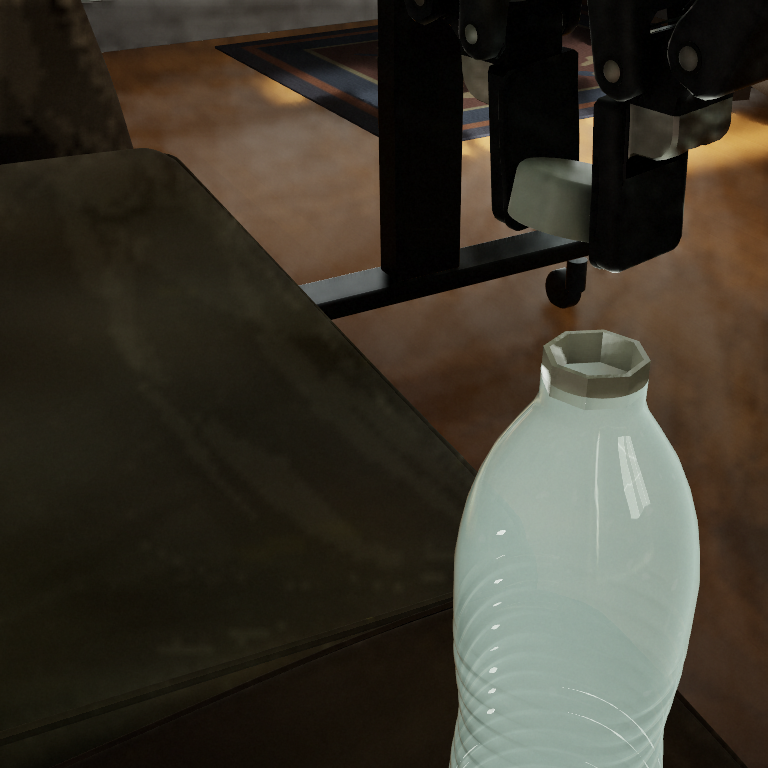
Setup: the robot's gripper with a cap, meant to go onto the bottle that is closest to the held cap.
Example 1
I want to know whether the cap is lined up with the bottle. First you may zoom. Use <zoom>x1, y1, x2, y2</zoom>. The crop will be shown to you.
<zoom>400, 120, 690, 410</zoom>
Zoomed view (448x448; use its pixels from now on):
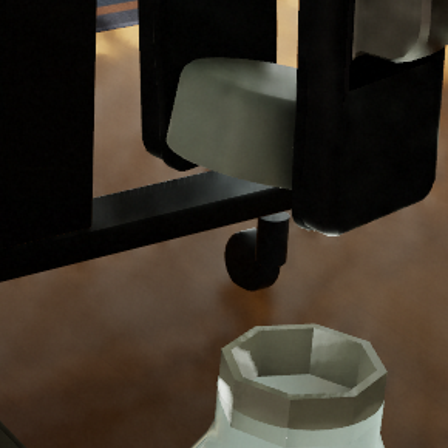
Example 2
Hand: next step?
Tilt the cap's top 9 degrees to the left and 8 degrees nearer to the camera, pivoting on its lower end. Move the cap 8.0 mm to the right and 7.6 mm nearer to the camera. Then push it straight on.
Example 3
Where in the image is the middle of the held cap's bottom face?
[264, 161]
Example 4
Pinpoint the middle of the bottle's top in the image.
[303, 359]
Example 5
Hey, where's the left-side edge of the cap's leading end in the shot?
[165, 140]
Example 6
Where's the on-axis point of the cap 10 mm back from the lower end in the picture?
[281, 94]
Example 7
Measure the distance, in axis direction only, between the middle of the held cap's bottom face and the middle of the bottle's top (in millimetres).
28.2 mm
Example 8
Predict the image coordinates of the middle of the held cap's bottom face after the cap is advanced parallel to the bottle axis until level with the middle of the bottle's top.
[252, 332]
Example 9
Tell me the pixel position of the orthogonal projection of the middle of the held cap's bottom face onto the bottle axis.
[319, 184]
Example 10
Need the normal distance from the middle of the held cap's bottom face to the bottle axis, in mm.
11.1 mm
